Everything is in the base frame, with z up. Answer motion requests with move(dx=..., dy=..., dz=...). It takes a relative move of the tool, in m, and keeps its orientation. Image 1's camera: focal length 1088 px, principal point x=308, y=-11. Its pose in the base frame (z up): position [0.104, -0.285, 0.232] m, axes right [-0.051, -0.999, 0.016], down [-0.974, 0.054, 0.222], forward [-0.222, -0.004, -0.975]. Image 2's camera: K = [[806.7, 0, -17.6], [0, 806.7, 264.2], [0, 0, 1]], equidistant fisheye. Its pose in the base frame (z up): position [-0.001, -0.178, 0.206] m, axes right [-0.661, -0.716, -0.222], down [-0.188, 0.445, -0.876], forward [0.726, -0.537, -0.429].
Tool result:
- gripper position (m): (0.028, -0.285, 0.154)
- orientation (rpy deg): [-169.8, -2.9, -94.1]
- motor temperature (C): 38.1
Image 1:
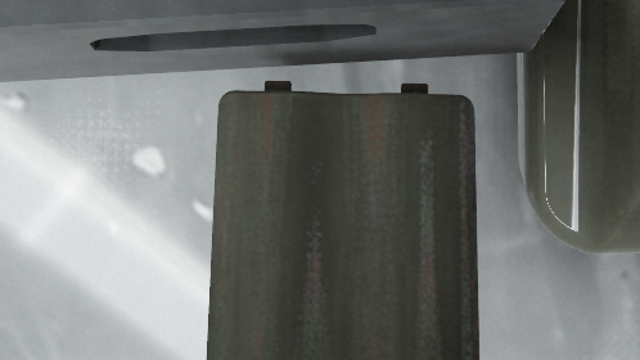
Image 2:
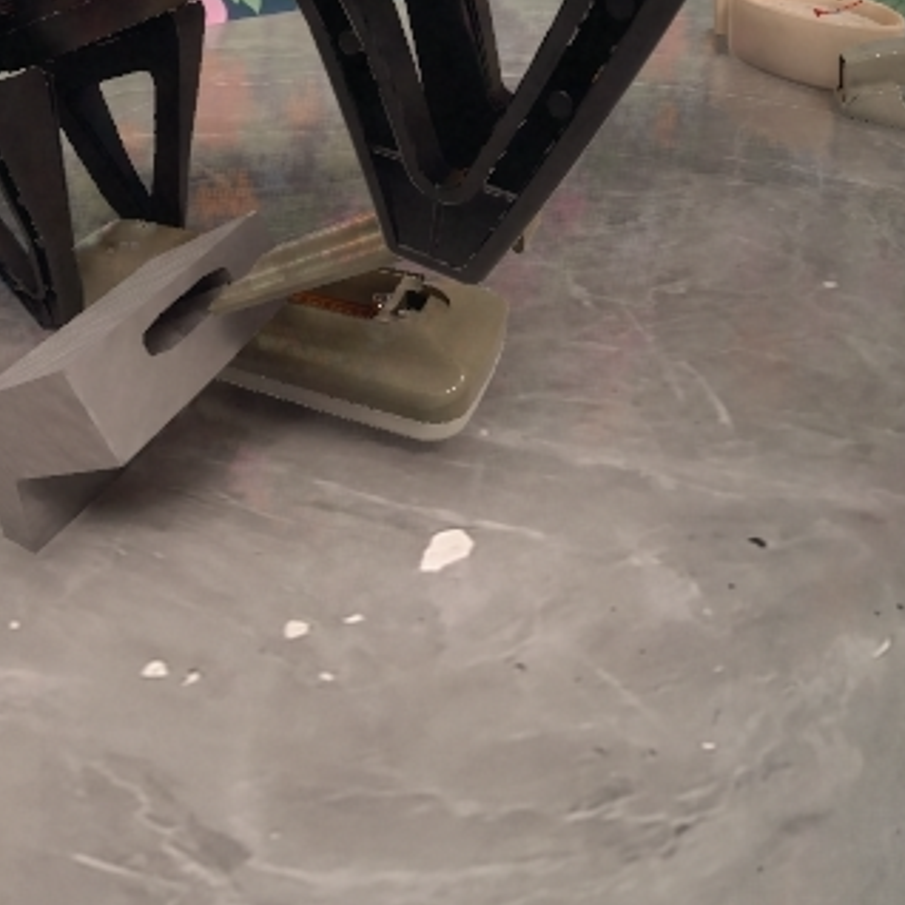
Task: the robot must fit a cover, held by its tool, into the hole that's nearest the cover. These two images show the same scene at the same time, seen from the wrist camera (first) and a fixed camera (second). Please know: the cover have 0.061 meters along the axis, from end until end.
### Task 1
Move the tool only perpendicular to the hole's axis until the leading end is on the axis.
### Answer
move(dx=0.001, dy=0.011, dz=0.001)
